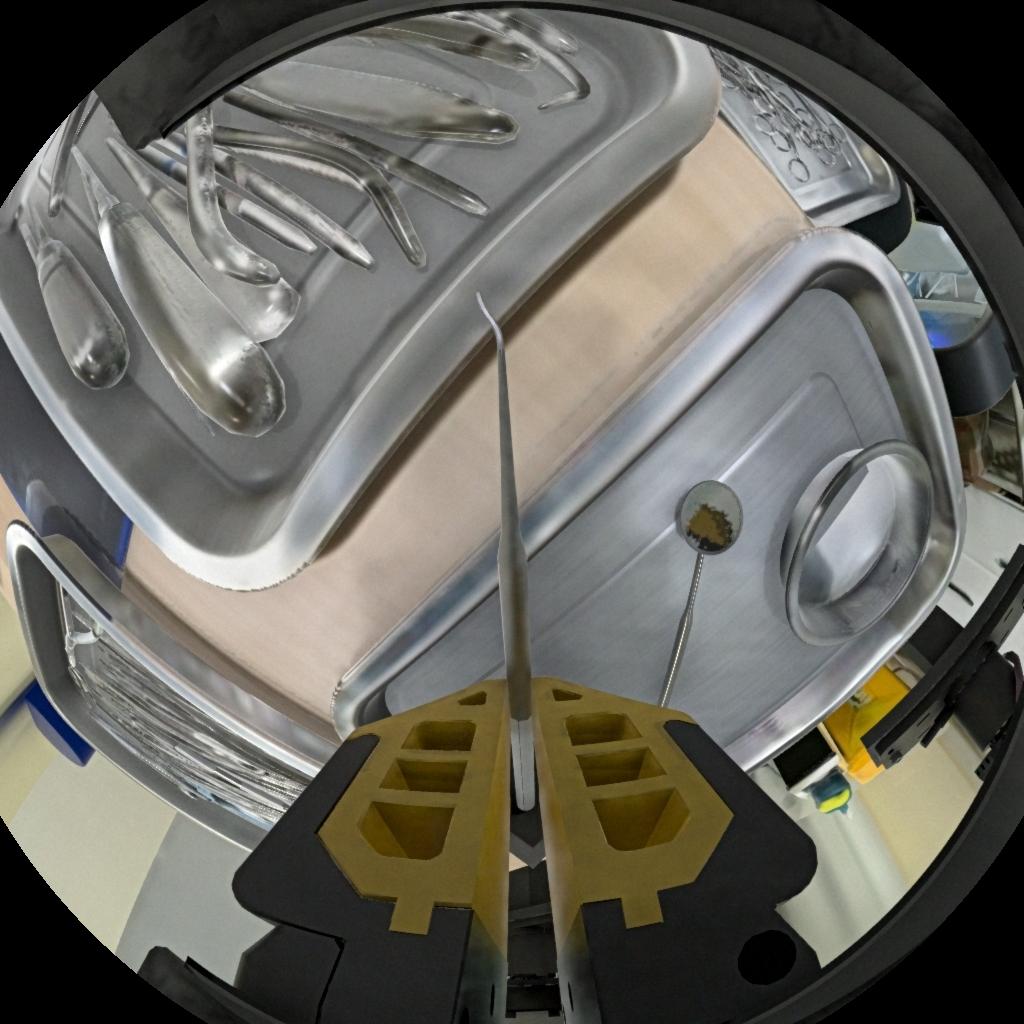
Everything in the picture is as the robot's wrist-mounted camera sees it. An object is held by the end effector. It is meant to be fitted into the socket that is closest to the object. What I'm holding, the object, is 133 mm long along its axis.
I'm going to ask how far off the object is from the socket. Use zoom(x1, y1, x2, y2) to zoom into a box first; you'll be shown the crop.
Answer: zoom(480, 740, 580, 840)
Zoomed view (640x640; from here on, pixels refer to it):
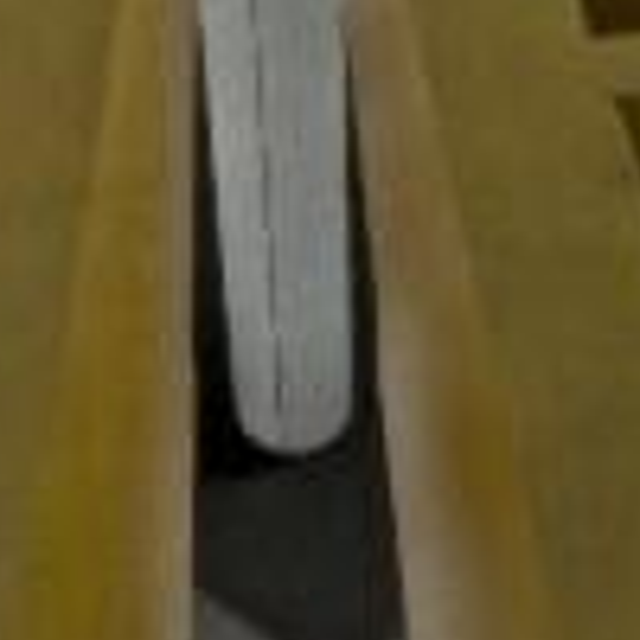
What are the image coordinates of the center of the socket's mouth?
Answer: [229, 389]
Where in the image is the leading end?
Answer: [294, 410]
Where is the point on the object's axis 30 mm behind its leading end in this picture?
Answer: [276, 93]
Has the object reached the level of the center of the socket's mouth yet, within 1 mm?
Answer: Yes
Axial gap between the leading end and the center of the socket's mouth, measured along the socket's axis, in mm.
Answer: 0.5 mm
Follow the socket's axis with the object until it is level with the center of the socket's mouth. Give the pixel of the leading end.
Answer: [294, 415]
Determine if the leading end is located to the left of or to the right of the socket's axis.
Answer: Right
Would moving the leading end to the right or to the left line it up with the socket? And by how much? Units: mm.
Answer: Left, 3.1 mm
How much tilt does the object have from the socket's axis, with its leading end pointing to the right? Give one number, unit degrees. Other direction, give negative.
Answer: 1
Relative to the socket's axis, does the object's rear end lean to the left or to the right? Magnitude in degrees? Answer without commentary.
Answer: Left, 1°
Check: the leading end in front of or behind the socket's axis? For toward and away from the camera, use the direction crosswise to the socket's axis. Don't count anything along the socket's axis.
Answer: In front
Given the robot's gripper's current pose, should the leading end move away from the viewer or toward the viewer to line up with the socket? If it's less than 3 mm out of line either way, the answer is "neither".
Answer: neither
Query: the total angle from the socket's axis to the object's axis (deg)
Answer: 1°
